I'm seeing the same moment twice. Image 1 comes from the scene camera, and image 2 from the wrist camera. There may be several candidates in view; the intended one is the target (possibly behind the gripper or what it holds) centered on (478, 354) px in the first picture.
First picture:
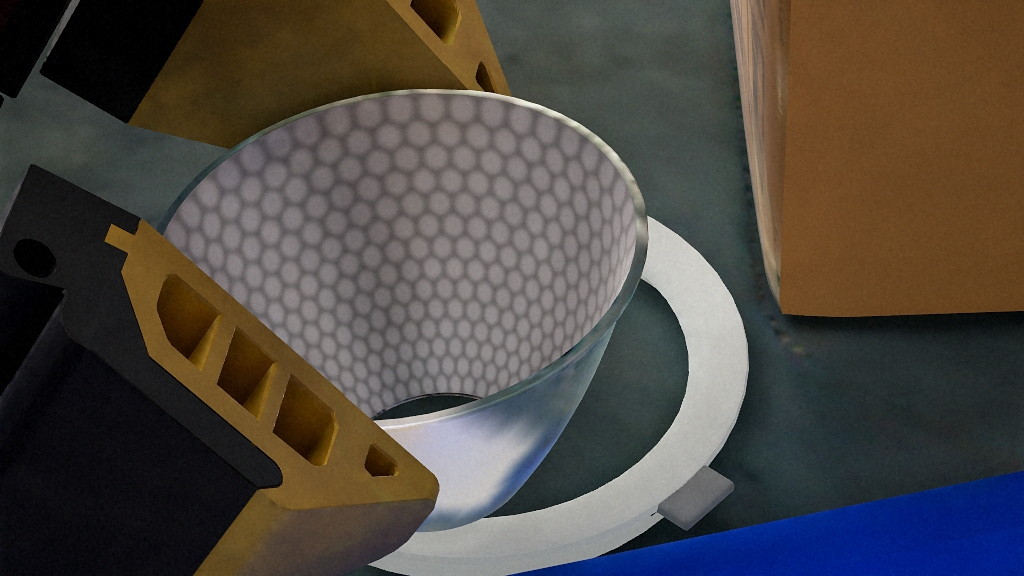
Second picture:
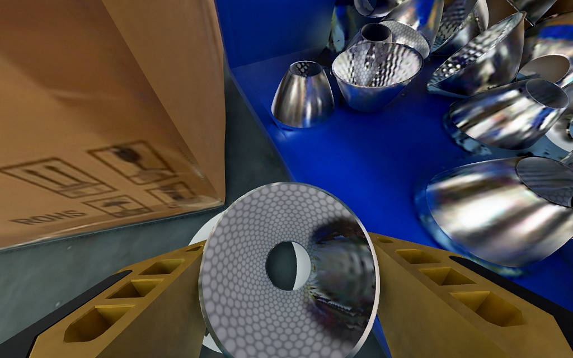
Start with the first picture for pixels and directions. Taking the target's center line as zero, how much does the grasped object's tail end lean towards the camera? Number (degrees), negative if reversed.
-1
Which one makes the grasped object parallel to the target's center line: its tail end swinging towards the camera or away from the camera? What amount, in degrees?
1° towards
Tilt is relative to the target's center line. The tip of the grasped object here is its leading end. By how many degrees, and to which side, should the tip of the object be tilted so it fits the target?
4° to the left
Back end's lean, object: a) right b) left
b
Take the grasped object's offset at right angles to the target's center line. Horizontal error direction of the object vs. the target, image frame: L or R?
L
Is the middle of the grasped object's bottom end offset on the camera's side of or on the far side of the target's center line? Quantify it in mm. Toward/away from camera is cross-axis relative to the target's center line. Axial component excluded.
27.8 mm to the camera's side
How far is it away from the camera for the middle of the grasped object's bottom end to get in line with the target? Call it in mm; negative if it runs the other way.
27.8
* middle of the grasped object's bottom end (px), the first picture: [434, 459]
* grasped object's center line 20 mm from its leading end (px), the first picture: [417, 369]
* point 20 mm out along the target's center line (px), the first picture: [472, 267]
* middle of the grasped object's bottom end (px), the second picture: [288, 264]
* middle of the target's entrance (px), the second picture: [245, 264]
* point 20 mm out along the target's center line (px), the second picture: [238, 259]
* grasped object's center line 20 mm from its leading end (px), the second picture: [288, 263]
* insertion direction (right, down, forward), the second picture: [0.00, 0.54, 0.84]
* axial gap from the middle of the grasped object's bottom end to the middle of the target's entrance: 4.9 mm
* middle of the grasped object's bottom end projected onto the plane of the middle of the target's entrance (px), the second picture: [288, 265]
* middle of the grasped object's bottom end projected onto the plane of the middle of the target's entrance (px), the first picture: [436, 480]
